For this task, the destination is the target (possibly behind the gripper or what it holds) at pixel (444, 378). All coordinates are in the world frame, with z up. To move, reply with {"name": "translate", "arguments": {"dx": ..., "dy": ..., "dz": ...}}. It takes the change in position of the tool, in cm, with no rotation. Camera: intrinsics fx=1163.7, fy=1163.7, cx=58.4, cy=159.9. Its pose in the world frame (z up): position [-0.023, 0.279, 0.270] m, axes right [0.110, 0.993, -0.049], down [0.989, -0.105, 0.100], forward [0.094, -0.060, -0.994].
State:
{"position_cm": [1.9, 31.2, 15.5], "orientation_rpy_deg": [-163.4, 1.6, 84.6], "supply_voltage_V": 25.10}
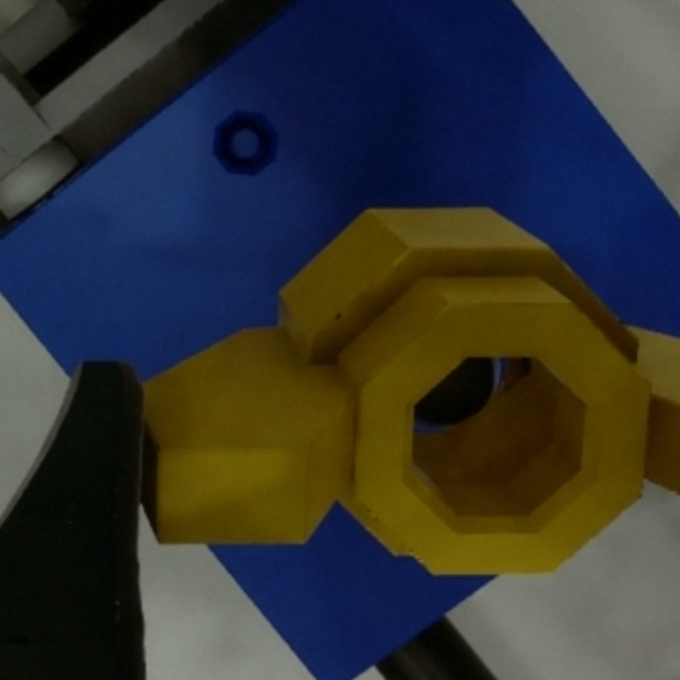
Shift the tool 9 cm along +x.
{"name": "translate", "arguments": {"dx": 9.0, "dy": 0.0, "dz": 0.0}}
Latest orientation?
[-163.4, 1.6, 84.6]
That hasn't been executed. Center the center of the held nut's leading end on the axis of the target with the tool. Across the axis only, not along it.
{"name": "translate", "arguments": {"dx": 0.5, "dy": 0.4, "dz": 0.0}}
